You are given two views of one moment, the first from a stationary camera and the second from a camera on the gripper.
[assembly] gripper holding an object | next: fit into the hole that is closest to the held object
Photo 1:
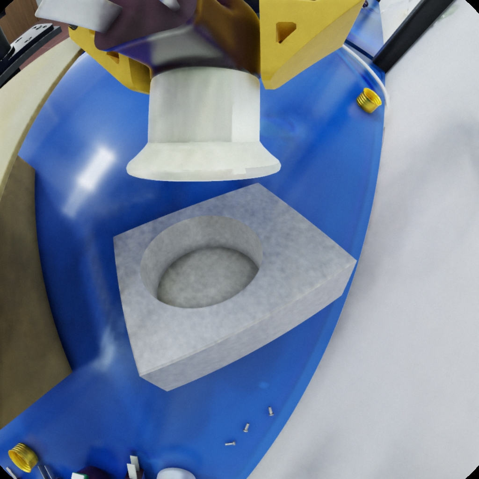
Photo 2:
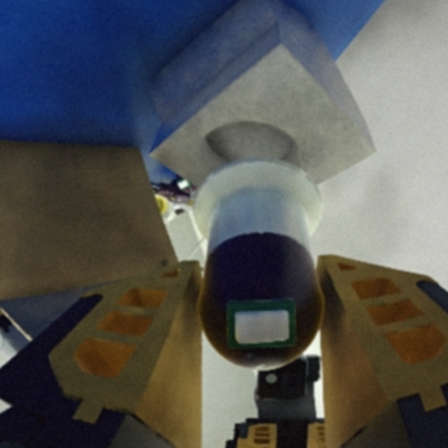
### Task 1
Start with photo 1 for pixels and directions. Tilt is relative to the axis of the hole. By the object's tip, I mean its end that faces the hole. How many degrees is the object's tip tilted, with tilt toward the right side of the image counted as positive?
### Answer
-10°
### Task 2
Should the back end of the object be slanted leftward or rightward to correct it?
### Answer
It should be slanted leftward.
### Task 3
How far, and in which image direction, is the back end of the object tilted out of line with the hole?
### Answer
10° to the right
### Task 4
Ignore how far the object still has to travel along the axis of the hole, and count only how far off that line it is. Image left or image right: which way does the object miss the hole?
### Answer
Image right
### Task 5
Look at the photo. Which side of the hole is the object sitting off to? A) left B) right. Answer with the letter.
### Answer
B
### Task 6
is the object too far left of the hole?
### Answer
no
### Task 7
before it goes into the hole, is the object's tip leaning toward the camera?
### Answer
yes
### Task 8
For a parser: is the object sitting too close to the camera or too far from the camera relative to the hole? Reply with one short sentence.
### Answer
It is too far from the camera.
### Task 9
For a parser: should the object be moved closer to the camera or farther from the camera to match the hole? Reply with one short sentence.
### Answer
It should be moved closer to the camera.
